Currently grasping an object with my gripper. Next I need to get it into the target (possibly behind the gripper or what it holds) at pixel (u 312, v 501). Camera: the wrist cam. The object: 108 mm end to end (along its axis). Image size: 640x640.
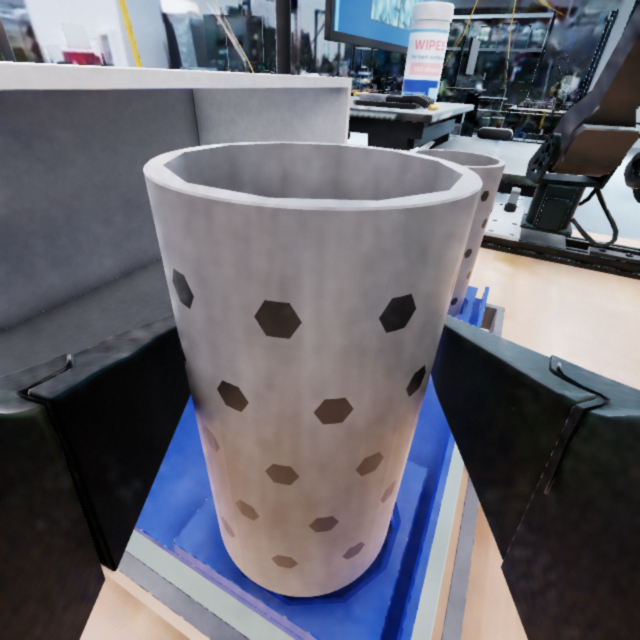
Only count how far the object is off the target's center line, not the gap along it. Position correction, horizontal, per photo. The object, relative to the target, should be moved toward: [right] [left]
Right

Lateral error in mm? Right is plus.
-3 mm

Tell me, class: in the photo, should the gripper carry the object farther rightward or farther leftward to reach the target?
It should carry it farther rightward.

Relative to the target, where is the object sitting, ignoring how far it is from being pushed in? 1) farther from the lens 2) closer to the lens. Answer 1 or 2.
2

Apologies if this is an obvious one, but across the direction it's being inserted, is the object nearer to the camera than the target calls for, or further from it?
nearer
